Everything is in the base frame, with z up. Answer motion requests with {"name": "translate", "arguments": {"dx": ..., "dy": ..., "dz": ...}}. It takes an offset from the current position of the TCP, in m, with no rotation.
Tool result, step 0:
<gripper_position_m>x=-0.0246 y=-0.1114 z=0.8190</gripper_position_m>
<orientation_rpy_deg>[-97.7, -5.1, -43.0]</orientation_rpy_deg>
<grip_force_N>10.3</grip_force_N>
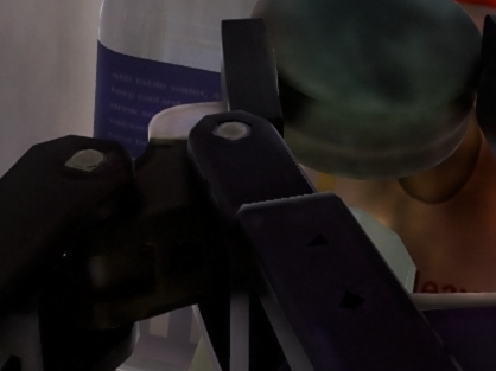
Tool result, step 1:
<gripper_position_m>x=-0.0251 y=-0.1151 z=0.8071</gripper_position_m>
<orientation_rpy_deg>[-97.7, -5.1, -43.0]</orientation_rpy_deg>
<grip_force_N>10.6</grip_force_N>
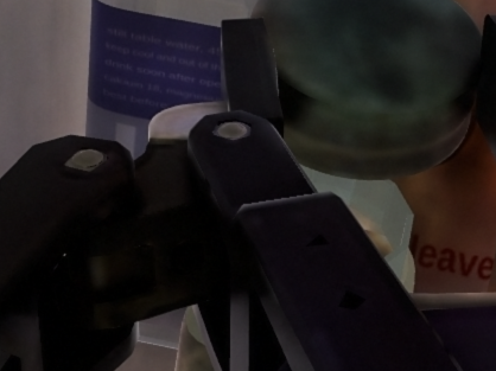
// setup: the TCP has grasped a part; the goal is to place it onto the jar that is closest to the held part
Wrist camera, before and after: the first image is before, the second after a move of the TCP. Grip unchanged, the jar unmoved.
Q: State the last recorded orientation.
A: [-97.7, -5.1, -43.0]

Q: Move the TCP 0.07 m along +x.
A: {"name": "translate", "arguments": {"dx": 0.0700, "dy": 0.0000, "dz": 0.0000}}

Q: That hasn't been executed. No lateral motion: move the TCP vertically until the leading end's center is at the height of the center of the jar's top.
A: {"name": "translate", "arguments": {"dx": 0.0000, "dy": 0.0000, "dz": -0.0319}}
